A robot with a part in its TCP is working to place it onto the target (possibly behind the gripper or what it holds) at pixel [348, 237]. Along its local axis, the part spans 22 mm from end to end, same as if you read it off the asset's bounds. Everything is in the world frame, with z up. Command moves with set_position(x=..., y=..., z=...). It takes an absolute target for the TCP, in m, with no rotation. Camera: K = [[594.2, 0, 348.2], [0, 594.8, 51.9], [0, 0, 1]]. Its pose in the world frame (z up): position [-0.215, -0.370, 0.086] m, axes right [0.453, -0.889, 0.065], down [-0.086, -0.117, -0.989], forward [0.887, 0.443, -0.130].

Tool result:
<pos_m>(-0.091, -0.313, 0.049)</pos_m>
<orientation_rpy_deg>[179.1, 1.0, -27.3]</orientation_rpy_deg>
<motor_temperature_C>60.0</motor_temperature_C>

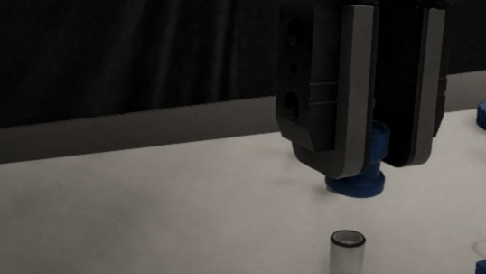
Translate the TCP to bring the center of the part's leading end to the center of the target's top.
set_position(x=-0.095, y=-0.314, z=0.038)
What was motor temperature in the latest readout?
60.0 C
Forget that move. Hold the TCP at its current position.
set_position(x=-0.091, y=-0.313, z=0.049)
